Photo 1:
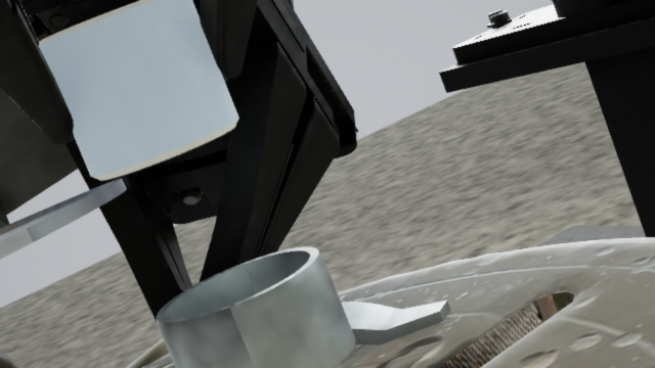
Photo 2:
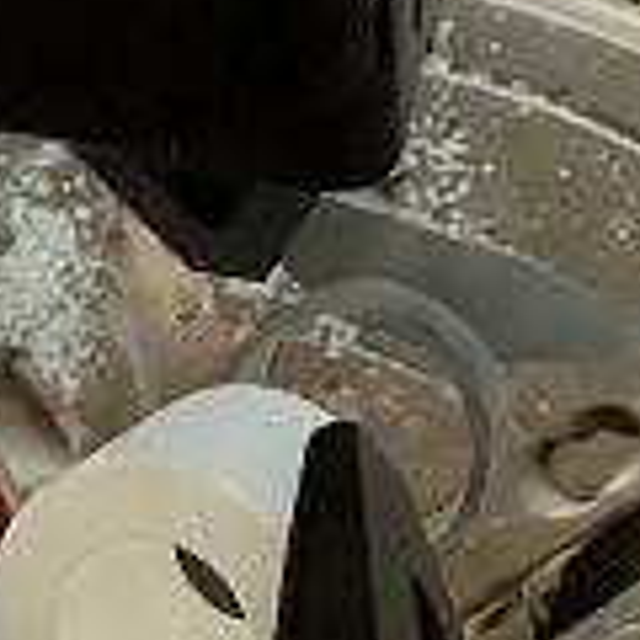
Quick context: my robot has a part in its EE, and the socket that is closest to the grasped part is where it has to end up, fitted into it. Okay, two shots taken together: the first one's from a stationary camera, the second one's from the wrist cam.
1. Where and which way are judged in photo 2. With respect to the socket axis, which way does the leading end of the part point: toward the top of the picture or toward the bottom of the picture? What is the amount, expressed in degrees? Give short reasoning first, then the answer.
Leading end at (254, 534)
20 mm back along its center line: (195, 599)
If it were straight, that would be at (193, 599)
The difference has a component of 0.5 px toward the top of the picture
At about 10.12 px/mm, that's 0.5 / 10.12 = 0.0 mm
Its tail end leans asin(0.0 / 20) = 0° that way
Answer: 0 degrees

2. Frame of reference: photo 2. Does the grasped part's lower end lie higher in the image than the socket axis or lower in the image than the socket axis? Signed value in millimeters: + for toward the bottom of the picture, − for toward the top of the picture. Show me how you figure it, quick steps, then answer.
Leading end at (254, 534), socket at (344, 442)
Gap along the axis ≈ 33.2 mm
Pushed straight in, it lands at (325, 457)
Its miss has a component of 16.7 px toward the bottom of the picture
Scale that way ≈ 7.24 px/mm
Offset = 16.7 / 7.24 = 2.3 mm
Answer: +2.3

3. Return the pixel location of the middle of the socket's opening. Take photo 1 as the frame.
(237, 283)

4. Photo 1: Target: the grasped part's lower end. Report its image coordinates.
(168, 153)

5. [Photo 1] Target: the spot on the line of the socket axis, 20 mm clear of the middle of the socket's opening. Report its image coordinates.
(204, 201)

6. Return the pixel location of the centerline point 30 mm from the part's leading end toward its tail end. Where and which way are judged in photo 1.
(115, 23)

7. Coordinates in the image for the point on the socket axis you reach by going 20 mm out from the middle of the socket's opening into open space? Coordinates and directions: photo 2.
(306, 483)

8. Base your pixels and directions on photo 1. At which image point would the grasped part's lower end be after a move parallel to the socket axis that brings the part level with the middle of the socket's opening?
(225, 290)

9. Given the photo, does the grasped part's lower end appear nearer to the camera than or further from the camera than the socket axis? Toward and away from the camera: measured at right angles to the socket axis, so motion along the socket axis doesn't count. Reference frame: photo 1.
Nearer

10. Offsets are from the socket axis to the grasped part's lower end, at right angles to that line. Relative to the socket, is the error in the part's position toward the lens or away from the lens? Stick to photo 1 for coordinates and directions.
Toward the lens
